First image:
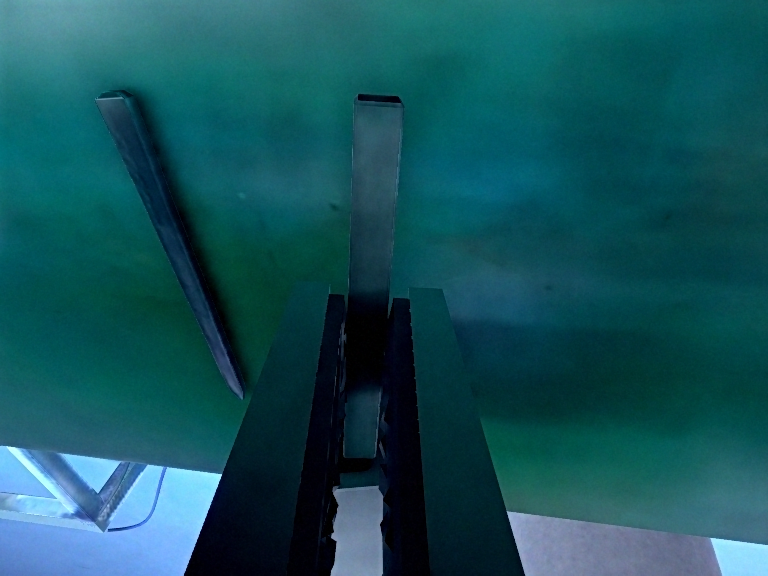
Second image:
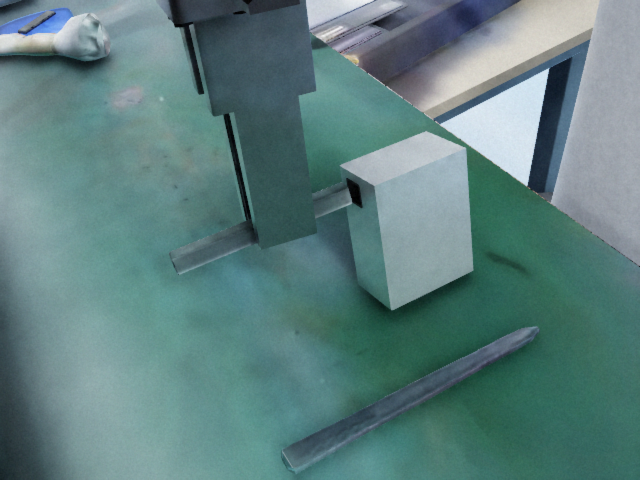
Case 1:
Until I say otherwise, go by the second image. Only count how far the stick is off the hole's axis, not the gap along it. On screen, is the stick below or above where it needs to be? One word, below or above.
above
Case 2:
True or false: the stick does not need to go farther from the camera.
True
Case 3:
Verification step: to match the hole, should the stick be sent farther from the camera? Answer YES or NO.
NO
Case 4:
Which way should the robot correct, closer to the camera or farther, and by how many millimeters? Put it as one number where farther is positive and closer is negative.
-1.7 mm
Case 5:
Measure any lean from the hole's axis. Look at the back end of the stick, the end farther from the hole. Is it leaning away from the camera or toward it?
Away
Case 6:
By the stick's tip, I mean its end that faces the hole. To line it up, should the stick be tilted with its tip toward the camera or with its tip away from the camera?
Tilt it 11.9° with its tip away from the camera.
